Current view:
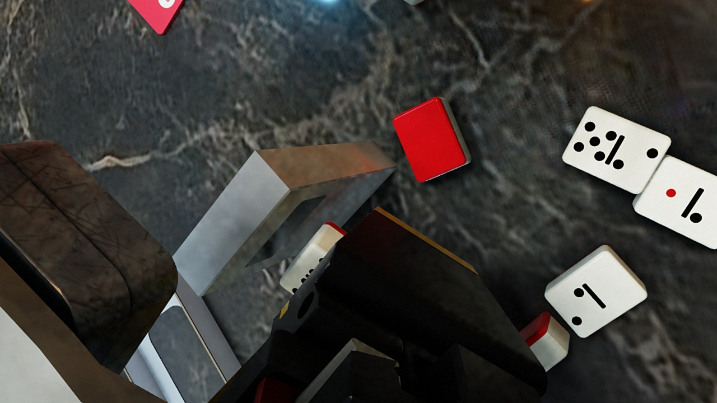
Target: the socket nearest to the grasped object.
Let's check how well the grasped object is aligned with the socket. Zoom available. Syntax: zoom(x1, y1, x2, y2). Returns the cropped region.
zoom(220, 150, 390, 320)
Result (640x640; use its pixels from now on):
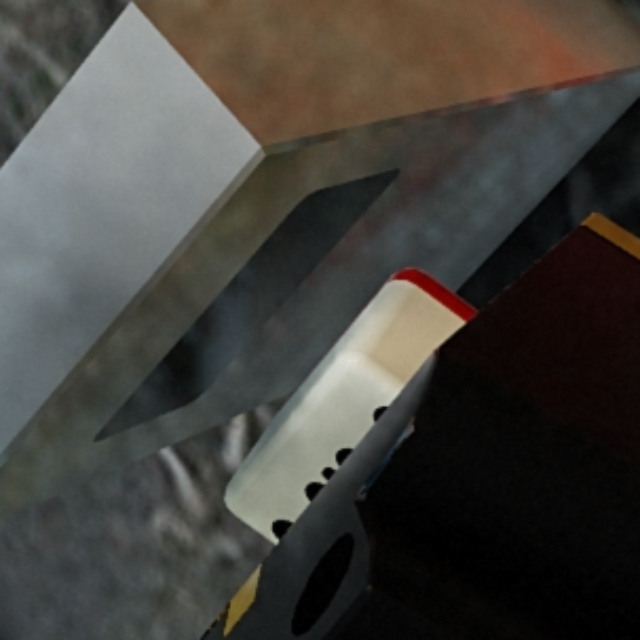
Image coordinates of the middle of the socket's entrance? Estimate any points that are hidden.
[247, 305]
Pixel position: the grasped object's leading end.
[307, 382]
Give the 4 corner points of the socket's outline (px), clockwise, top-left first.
[307, 192], [406, 166], [196, 400], [86, 446]
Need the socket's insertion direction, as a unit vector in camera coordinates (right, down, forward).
[-0.66, -0.72, 0.19]
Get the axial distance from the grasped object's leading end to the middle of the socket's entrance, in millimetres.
9.0 mm
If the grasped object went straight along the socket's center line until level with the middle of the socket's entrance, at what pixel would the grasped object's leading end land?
[243, 308]
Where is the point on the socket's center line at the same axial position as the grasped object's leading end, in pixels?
[311, 379]
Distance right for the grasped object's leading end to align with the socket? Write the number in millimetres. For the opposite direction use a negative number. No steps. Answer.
0.5
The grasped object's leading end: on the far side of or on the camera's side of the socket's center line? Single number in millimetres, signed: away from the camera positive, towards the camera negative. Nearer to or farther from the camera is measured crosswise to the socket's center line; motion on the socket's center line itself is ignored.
0.0
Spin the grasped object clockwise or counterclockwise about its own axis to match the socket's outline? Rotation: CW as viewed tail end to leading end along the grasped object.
Clockwise
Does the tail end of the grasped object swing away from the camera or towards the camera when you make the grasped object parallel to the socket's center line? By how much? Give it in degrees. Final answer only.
Towards, 14°
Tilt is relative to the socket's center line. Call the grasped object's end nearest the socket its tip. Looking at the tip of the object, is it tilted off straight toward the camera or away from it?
Toward
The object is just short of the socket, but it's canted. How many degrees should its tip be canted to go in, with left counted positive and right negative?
-13°
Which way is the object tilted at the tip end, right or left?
Left
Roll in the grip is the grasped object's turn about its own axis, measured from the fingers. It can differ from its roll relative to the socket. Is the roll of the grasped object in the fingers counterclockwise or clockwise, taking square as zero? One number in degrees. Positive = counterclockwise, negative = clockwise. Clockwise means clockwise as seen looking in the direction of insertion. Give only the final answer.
21
